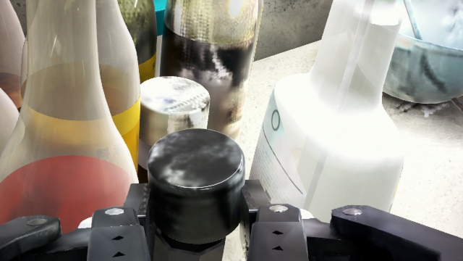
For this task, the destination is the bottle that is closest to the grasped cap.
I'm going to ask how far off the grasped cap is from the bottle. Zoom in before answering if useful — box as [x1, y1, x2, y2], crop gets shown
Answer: [110, 81, 290, 261]
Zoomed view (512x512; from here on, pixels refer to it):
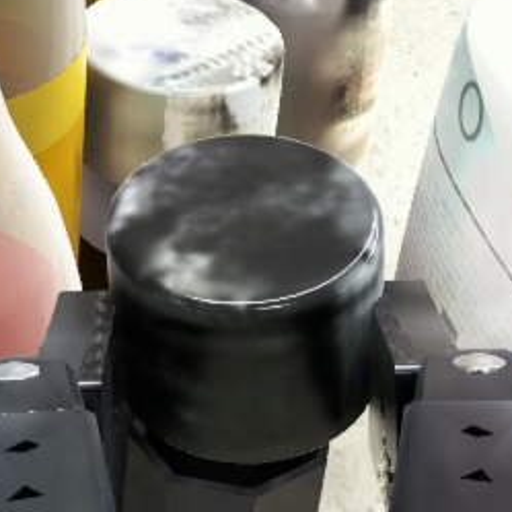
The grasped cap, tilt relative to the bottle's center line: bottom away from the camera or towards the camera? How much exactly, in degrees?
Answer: 3° away
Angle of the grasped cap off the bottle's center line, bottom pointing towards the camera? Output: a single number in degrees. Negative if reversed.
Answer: -3
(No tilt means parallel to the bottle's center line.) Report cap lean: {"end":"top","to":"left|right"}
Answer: {"end":"top","to":"left"}
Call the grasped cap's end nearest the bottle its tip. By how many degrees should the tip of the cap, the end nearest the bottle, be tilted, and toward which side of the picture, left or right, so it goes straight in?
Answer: 7° to the left
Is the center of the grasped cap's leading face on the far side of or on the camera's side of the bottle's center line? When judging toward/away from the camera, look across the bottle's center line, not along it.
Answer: far side
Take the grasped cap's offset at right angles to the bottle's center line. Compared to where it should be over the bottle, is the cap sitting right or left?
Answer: right
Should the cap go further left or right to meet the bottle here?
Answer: left
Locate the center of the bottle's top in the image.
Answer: [231, 414]
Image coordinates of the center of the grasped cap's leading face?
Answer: [249, 362]
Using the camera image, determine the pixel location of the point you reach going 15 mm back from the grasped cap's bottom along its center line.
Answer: [245, 274]
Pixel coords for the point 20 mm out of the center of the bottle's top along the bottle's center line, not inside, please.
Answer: [246, 297]
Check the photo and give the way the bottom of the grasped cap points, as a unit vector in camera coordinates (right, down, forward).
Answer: [-0.01, 0.80, 0.60]
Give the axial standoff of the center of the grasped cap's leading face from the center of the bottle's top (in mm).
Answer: 8.7
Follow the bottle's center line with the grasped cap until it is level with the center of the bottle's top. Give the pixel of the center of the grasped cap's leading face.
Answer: [242, 411]
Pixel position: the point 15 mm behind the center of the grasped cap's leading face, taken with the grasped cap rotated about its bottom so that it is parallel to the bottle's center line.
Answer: [260, 271]
